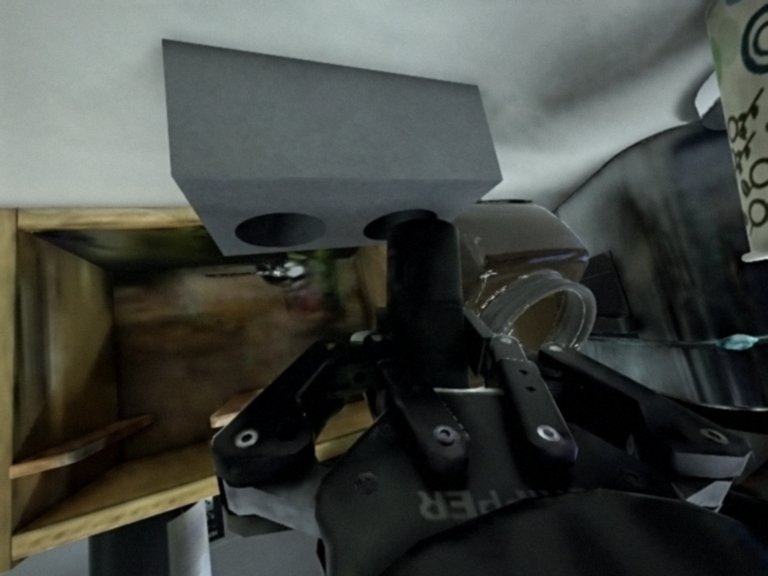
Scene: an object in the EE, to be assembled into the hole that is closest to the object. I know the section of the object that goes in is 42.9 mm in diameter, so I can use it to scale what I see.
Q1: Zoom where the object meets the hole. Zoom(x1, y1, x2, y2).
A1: zoom(290, 200, 570, 480)
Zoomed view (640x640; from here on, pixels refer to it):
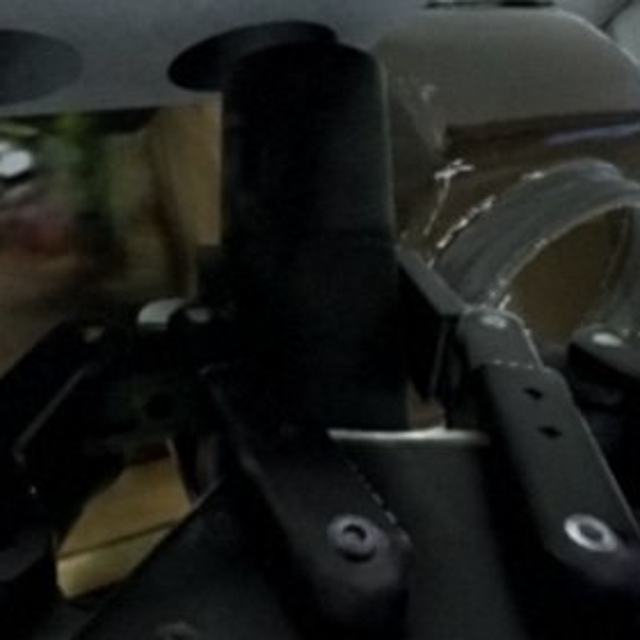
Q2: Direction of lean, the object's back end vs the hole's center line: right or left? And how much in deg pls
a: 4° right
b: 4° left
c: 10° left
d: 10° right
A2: c
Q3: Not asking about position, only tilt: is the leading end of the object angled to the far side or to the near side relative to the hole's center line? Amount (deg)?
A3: 8° to the far side
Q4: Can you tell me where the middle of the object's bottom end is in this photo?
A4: (301,80)
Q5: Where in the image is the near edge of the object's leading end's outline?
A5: (298,40)
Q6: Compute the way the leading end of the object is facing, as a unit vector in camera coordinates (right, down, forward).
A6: [0.01, -0.97, 0.26]
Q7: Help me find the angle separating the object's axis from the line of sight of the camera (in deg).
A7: 65
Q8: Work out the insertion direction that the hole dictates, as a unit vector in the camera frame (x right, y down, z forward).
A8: [-0.18, -0.97, 0.16]
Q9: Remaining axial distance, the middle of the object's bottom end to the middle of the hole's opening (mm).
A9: 8 mm
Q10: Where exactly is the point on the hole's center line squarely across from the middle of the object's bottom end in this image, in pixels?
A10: (257,88)
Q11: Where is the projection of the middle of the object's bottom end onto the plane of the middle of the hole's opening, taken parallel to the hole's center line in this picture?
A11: (295,51)
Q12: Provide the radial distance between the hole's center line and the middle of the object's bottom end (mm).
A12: 12
